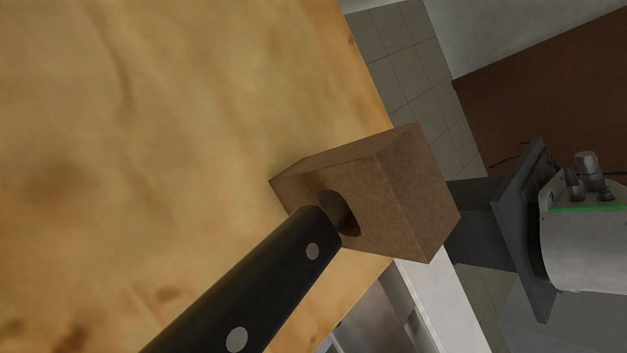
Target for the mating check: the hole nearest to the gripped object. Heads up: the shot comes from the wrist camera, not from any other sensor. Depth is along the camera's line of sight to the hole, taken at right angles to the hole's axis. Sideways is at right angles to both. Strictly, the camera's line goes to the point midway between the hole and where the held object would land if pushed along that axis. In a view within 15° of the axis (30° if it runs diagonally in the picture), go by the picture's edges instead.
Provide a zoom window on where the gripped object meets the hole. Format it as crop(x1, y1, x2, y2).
crop(120, 70, 390, 340)
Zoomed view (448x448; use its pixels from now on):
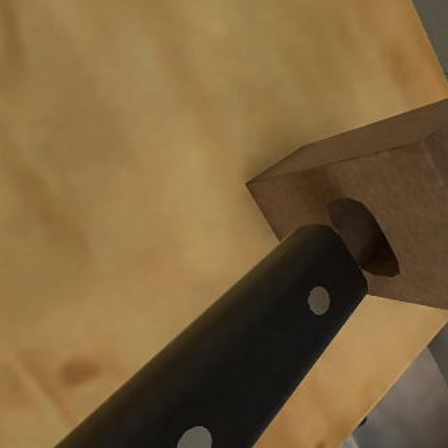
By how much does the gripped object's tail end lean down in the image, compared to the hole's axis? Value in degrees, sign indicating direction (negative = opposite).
+5
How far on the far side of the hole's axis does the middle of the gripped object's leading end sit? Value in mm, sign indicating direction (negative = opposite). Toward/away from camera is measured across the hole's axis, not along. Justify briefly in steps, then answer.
Leading end at (329, 260), hole at (362, 238)
Gap along the axis ≈ 12.2 mm
Pushed straight in, it lands at (356, 236)
Its miss has a component of 3.1 px away from the camera
Scale that way ≈ 1.64 px/mm
Offset = 3.1 / 1.64 = 1.9 mm
Final answer: +1.9
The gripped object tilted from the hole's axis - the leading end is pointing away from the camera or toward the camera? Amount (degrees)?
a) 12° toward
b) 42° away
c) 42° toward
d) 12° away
d
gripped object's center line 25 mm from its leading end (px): (276, 320)
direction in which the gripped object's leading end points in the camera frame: [0.55, -0.47, 0.69]
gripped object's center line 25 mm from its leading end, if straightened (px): (264, 318)
